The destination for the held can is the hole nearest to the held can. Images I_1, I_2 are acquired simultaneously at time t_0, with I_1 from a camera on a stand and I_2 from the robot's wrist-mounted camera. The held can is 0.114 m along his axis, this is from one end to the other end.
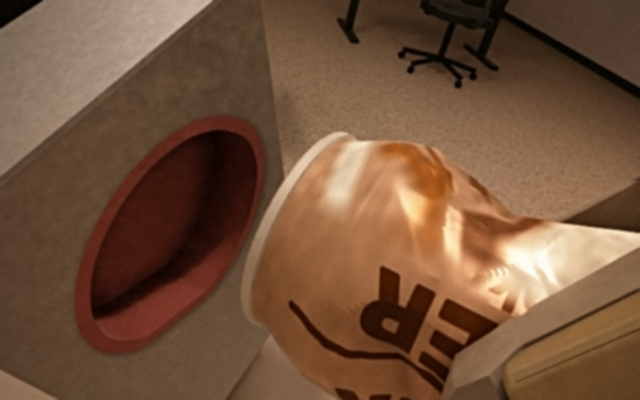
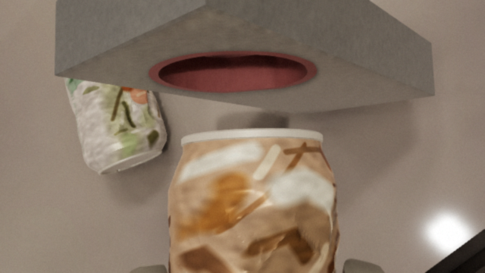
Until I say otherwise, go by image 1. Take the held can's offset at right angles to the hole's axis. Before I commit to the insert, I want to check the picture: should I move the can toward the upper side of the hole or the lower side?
Move it toward the lower side in the picture.
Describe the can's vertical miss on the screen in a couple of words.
Too far up
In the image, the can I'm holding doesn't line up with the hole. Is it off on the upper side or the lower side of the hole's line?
upper
